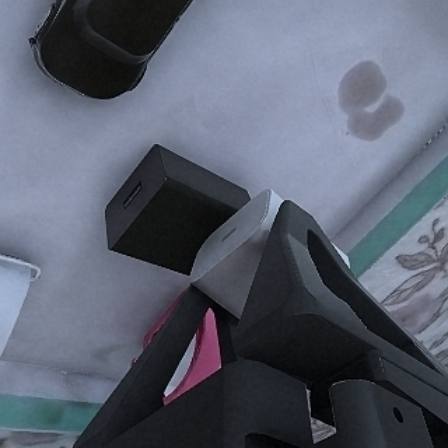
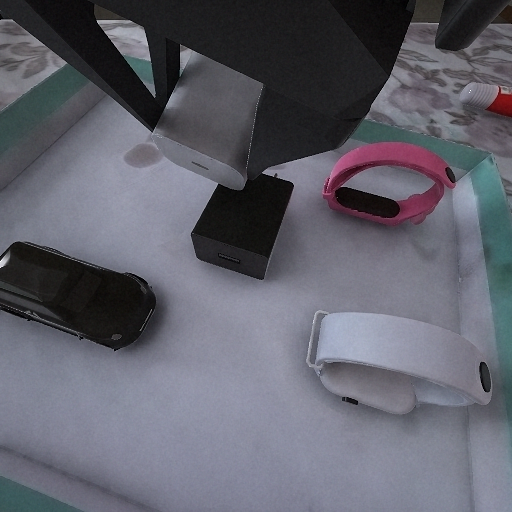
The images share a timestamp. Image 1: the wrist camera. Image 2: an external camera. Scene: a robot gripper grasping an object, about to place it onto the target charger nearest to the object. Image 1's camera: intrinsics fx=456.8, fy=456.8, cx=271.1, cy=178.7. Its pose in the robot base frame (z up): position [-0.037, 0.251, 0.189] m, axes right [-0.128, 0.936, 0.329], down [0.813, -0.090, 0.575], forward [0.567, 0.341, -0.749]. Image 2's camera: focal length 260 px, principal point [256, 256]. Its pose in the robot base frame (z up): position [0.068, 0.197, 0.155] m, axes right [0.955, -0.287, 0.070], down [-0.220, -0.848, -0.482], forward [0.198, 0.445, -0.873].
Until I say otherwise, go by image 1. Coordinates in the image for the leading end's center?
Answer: [273, 245]

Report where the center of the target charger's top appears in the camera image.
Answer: [189, 238]

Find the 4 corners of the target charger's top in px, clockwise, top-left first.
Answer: [166, 180], [262, 226], [208, 284], [108, 250]

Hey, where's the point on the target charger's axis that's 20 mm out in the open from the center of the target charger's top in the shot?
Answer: [199, 272]

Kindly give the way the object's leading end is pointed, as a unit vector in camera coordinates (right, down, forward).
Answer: [0.07, -0.48, 0.87]

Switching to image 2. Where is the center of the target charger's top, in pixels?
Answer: [246, 205]

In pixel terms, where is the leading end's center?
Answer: [220, 140]

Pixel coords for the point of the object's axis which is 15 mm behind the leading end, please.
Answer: [218, 124]

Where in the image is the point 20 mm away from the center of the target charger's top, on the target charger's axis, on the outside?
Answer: [247, 176]

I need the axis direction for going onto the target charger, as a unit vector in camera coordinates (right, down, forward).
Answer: [-0.07, 0.48, 0.87]

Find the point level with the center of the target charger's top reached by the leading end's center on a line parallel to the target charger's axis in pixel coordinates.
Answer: [221, 166]

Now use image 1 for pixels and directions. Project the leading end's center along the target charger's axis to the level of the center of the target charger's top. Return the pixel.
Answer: [260, 218]

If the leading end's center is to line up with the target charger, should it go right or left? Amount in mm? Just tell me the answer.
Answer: 30.9 mm left

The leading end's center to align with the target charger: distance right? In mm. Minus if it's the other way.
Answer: -30.9

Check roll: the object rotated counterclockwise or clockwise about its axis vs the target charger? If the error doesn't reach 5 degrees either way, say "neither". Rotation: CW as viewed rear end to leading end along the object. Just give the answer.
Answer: neither

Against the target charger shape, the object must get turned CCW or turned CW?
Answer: CCW

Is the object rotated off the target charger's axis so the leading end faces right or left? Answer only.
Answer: right

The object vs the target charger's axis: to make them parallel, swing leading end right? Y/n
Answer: no

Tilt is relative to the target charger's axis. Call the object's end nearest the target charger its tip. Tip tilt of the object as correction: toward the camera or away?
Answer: As correction, the tip should be tilted 14° toward the camera.

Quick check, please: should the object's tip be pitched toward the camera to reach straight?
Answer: Yes
